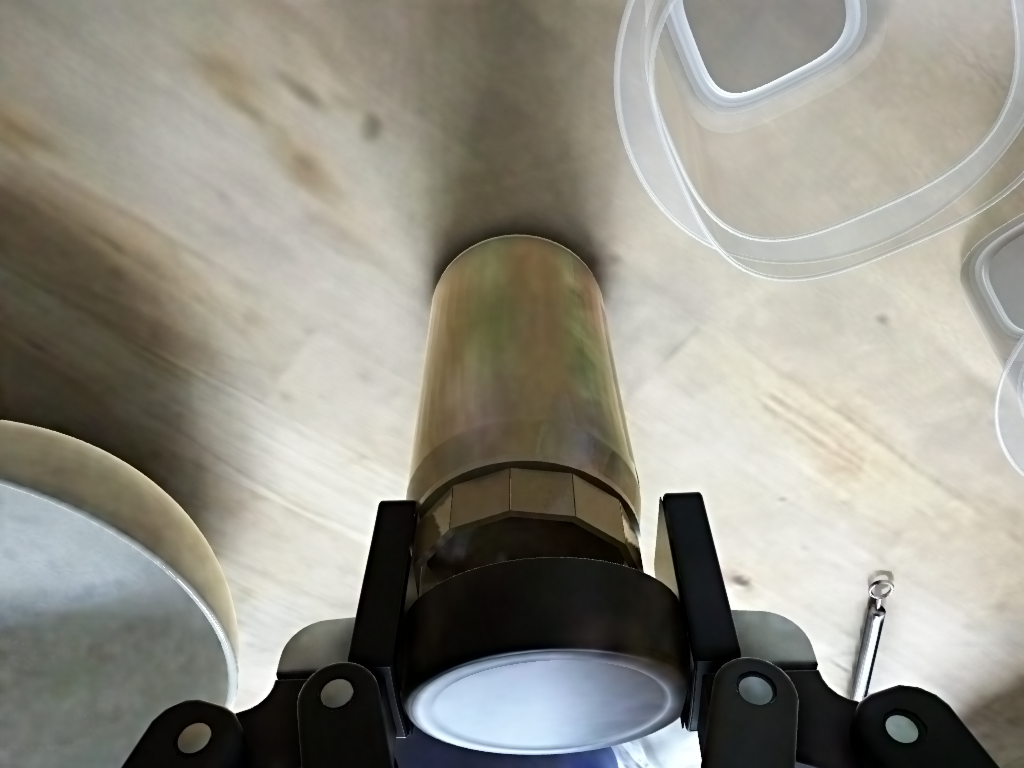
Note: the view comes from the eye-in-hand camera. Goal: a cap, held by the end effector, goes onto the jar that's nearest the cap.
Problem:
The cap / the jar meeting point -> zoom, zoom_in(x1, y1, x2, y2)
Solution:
zoom_in(310, 348, 730, 768)
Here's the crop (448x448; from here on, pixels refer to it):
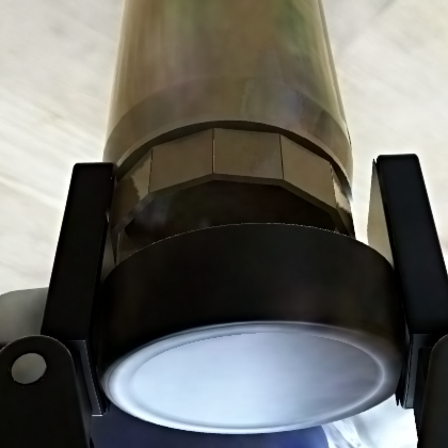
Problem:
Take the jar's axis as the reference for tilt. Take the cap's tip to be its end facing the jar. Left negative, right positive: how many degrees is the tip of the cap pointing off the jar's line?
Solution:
-2°
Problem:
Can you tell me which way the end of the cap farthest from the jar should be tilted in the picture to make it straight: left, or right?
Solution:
Left
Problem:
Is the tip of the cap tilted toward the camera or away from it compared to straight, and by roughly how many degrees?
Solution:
Toward the camera, 12°
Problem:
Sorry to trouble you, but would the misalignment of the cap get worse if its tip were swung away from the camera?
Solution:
No
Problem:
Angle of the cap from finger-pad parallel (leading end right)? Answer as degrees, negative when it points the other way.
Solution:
-2
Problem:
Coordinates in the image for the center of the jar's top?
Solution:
(229, 265)
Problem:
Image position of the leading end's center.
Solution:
(249, 294)
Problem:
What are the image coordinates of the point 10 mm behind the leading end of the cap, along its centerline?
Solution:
(252, 353)
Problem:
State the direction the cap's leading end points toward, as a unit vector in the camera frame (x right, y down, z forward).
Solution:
[-0.03, -0.73, 0.68]
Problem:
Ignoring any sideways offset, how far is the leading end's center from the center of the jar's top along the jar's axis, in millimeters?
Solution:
5.9 mm
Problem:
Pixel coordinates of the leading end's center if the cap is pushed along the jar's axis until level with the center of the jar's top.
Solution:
(248, 265)
